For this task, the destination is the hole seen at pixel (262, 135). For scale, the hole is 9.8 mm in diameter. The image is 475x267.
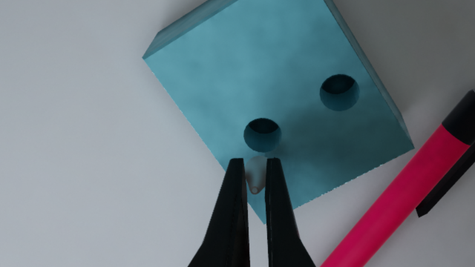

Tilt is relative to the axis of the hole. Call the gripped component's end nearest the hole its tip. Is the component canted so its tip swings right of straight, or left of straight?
Right

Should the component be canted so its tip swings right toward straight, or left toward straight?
Left

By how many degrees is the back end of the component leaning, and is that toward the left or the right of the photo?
3°, toward the left.

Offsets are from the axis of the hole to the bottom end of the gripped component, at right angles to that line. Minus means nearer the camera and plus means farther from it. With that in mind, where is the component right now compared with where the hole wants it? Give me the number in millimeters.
+8 mm

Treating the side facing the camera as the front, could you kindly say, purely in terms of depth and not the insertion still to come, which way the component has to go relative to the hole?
Toward the front

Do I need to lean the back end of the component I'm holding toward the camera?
No.

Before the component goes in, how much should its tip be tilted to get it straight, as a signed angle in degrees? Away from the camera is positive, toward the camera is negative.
-15°

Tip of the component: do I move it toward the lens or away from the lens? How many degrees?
Toward the lens, 15°
